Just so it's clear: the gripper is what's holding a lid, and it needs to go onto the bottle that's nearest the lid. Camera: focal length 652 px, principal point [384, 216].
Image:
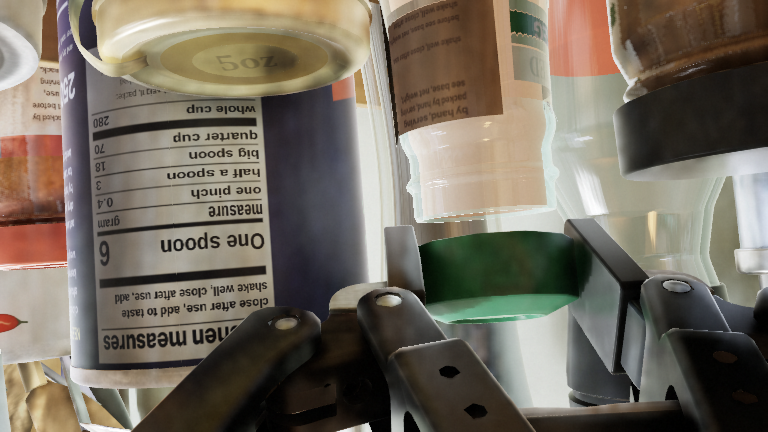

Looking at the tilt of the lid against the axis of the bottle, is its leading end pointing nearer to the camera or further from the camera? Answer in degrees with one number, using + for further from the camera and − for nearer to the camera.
10
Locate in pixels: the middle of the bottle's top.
[484, 216]
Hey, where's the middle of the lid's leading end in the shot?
[488, 248]
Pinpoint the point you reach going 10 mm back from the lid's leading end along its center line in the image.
[492, 288]
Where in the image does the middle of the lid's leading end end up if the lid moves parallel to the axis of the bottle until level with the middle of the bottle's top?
[485, 216]
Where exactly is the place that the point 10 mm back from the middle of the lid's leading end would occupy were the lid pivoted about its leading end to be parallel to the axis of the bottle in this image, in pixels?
[492, 288]
